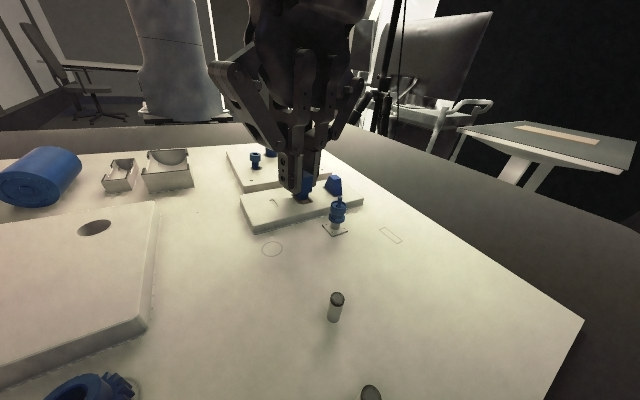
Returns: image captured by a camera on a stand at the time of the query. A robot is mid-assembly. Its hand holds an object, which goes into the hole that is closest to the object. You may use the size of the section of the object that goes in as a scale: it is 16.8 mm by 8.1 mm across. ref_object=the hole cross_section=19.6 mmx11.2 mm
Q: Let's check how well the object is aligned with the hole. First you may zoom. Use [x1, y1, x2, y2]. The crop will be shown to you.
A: [240, 160, 340, 260]
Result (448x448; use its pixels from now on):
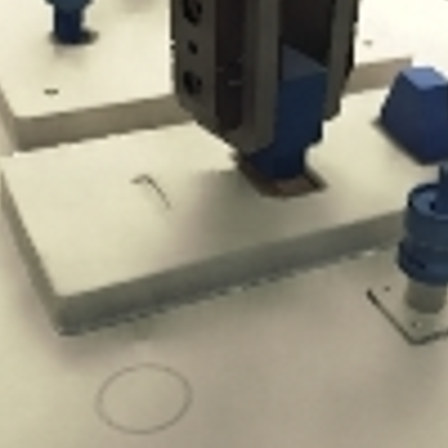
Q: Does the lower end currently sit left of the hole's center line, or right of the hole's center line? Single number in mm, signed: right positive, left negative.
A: -1
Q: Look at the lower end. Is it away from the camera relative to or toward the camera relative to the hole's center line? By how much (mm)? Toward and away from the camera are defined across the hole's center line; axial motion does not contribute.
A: 1 mm away
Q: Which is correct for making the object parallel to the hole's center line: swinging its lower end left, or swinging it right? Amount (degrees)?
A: 1° left
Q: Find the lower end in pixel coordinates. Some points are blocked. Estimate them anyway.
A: [269, 163]
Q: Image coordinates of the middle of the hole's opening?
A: [275, 168]
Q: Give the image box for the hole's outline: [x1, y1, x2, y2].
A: [238, 143, 317, 193]
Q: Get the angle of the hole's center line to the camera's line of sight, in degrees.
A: 58
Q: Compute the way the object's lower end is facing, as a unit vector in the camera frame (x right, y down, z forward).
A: [-0.09, 0.85, 0.53]
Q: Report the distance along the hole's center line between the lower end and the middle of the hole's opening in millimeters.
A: 1 mm
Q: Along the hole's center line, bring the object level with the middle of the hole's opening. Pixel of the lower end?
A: [268, 165]
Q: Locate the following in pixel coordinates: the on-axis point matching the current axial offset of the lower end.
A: [275, 166]
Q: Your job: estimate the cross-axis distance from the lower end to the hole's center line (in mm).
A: 2
